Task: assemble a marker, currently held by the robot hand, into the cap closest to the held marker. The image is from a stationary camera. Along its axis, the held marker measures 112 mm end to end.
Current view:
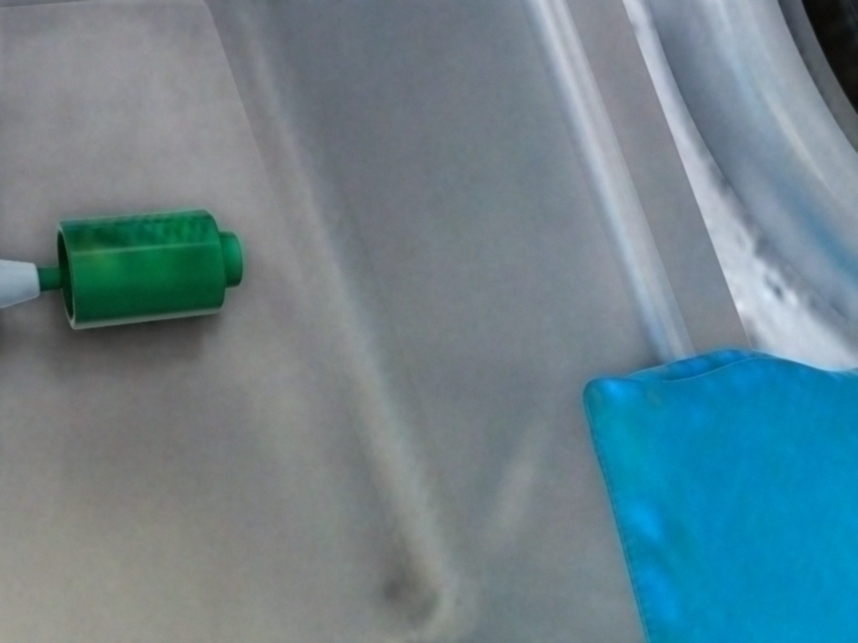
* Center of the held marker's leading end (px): (62, 277)
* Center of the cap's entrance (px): (65, 275)
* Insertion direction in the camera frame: [0.87, -0.13, 0.47]
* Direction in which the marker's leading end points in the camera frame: [0.87, -0.13, 0.48]
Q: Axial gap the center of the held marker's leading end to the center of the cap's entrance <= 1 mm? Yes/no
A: Yes
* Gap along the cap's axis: 0.7 mm
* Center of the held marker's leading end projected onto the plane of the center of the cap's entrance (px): (66, 277)
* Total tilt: 0 degrees
